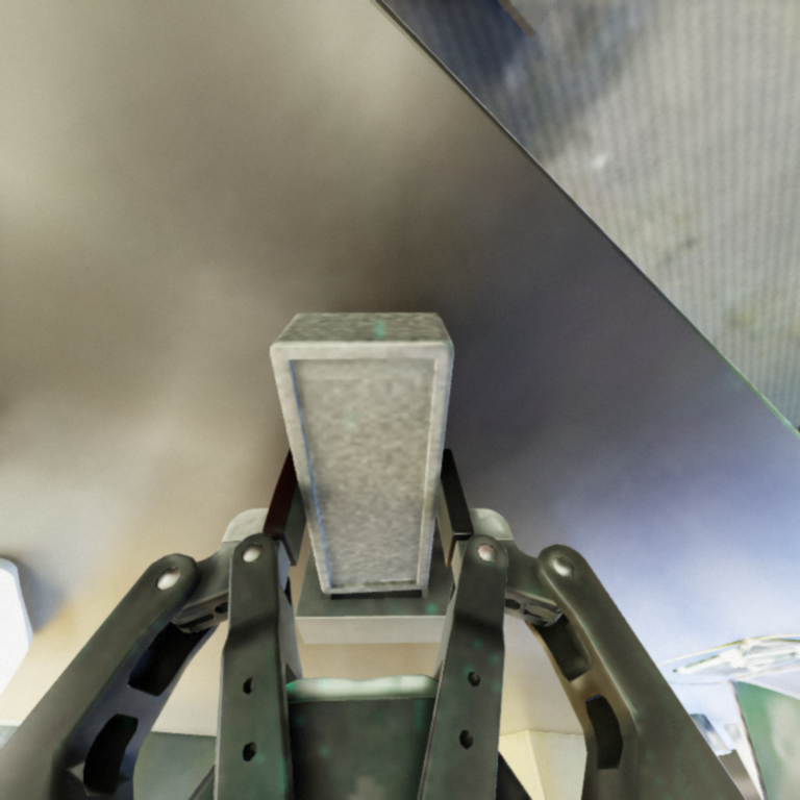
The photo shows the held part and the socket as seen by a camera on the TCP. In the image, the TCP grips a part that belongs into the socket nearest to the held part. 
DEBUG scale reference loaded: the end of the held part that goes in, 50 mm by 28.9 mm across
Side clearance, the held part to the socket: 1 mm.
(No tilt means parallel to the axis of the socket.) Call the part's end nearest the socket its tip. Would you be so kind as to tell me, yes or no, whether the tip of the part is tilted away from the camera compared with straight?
No
